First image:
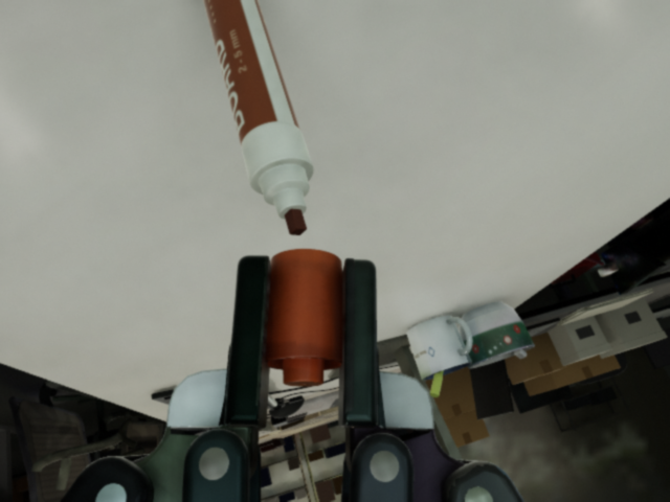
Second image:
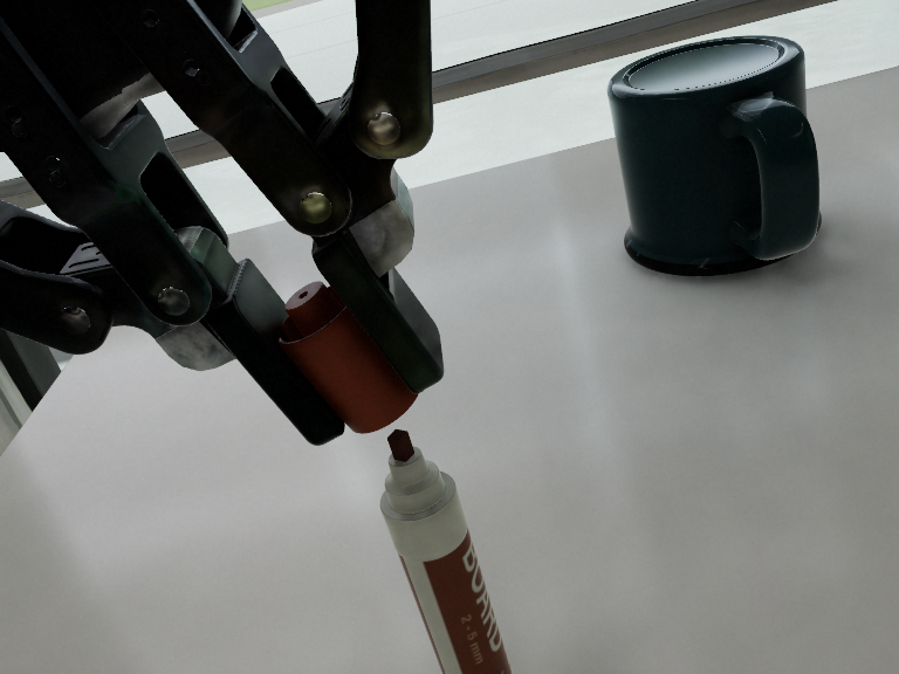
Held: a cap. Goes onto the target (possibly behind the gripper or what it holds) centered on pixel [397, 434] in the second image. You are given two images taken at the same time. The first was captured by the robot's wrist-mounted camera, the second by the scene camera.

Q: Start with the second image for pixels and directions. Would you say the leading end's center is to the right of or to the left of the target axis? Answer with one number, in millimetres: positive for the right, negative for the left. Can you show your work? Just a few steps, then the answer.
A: Leading end at x=385, y=403, target at x=397, y=434
Gap along the axis ≈ 8.5 mm
Pushed straight on, it lands at x=396, y=435
Its miss has a component of 1.2 px to the left
Scale that way ≈ 4.63 px/mm
Offset = 1.2 / 4.63 = 0.3 mm
Final answer: -0.3
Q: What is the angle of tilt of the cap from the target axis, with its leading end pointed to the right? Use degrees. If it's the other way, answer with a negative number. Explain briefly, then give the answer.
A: Leading end at x=385, y=403
30 mm back along its center line: x=303, y=296
If it were straight, that would be at x=343, y=279
The difference has a component of 43.0 px to the left
At about 5.12 px/mm, that's 43.0 / 5.12 = 8.4 mm
Its tail end leans asin(8.4 / 30) = 16° that way, so its leading end points to the right
Final answer: 16
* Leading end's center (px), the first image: x=306, y=262
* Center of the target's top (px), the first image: x=298, y=232
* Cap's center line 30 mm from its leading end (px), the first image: x=303, y=383
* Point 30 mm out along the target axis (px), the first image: x=330, y=342
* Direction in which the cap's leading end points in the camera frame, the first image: [0.00, -0.92, 0.39]
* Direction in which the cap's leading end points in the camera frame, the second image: [0.51, 0.74, 0.44]
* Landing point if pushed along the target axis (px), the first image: x=297, y=233
